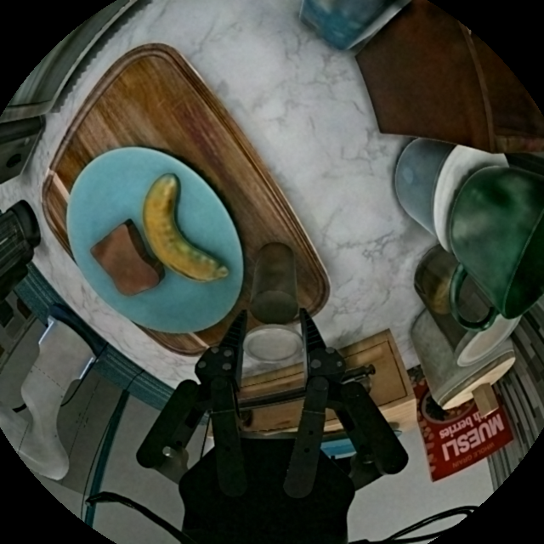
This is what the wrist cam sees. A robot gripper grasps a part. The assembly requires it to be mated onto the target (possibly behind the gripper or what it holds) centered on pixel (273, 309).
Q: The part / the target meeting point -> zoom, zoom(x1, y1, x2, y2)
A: zoom(200, 270, 320, 390)
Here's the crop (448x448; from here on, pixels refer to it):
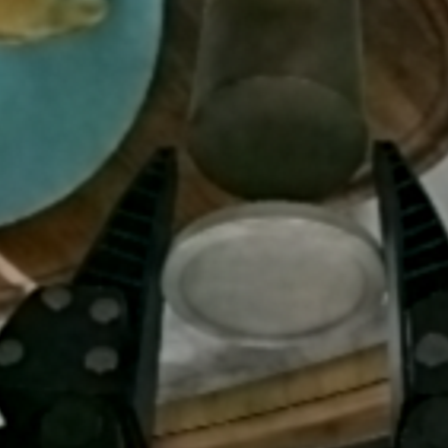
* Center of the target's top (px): (276, 147)
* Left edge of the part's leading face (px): (163, 267)
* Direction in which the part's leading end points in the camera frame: [0.01, -0.58, 0.82]
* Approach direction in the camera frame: [0.03, -0.57, 0.82]
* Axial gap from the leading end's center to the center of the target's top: 29 mm
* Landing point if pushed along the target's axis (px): (278, 162)
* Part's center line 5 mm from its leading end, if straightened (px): (273, 292)
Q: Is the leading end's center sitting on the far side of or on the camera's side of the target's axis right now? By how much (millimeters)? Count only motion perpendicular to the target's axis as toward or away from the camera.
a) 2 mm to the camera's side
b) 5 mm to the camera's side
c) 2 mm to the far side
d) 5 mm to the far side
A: d
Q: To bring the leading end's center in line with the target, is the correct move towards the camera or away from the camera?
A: Towards
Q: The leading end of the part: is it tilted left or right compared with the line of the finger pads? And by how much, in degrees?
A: Hard to tell from this view: somewhere between 21° left and 8° right. A closer look or another angle would help.
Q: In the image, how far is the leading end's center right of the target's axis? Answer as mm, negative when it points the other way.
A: +1
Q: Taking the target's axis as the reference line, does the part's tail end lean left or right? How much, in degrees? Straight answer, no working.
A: Right, 1°
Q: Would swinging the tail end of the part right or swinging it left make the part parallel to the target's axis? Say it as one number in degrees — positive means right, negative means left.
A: -1
